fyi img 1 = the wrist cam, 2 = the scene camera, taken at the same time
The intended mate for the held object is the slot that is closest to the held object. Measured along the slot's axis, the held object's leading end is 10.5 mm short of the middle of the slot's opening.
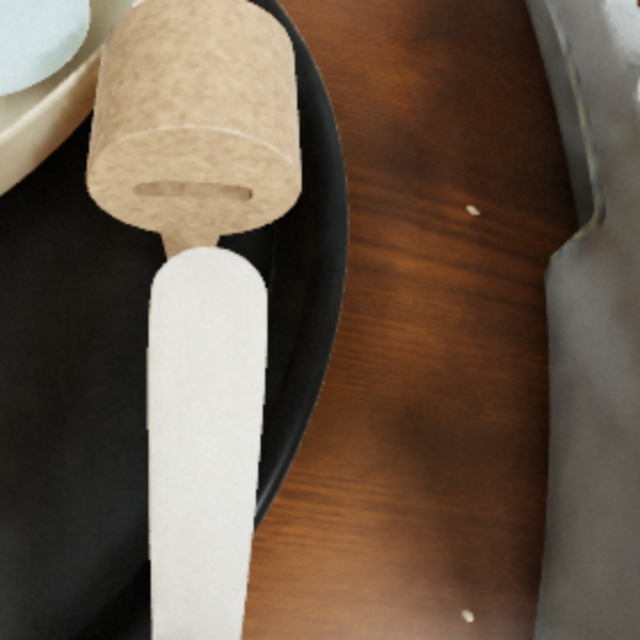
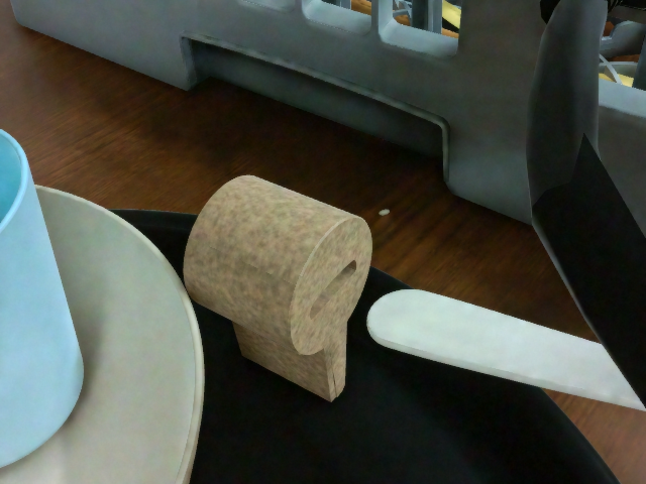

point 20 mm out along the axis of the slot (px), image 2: [395, 314]
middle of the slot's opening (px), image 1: [193, 189]
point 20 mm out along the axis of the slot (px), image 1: [190, 280]
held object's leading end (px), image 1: [210, 249]
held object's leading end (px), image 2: [373, 306]
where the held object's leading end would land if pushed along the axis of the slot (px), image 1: [211, 205]
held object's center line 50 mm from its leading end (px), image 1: [201, 493]
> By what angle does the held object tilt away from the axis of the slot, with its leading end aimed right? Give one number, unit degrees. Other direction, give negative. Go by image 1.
1
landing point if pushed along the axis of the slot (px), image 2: [342, 293]
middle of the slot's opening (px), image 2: [333, 287]
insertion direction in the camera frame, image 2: [-0.83, -0.34, 0.45]
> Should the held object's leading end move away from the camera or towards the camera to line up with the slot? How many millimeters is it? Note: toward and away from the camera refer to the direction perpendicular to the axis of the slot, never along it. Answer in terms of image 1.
towards, 6 mm
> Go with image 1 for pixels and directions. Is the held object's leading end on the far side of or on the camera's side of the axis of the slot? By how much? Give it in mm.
far side, 6 mm
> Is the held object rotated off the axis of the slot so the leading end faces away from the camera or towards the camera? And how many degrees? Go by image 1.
away, 10°
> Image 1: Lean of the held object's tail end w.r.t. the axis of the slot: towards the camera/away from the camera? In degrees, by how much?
towards, 10°
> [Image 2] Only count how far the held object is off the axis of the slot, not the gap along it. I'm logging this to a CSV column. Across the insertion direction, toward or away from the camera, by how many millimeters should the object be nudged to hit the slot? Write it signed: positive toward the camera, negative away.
7
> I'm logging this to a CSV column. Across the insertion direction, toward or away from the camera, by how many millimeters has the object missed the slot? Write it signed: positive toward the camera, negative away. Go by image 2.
-7
